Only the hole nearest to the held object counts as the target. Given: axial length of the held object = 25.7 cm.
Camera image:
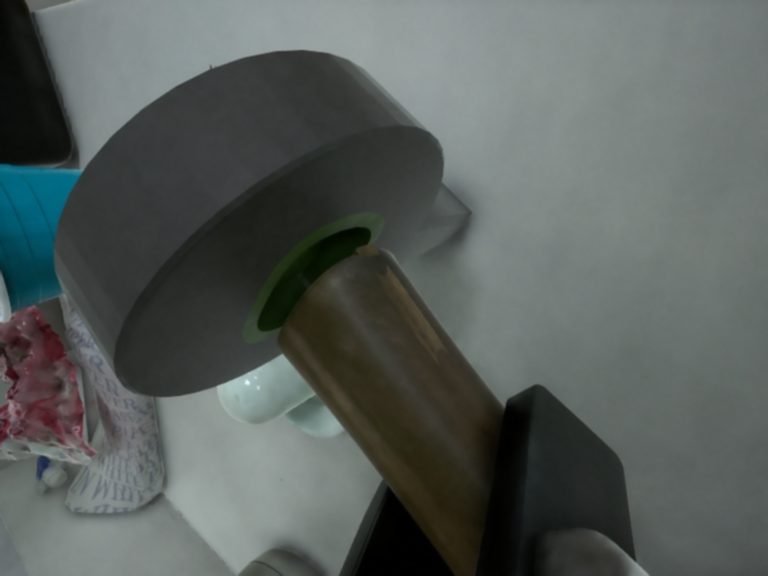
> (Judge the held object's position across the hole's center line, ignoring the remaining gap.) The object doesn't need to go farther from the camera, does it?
Yes, it does.
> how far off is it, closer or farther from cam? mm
closer, 3.0 mm
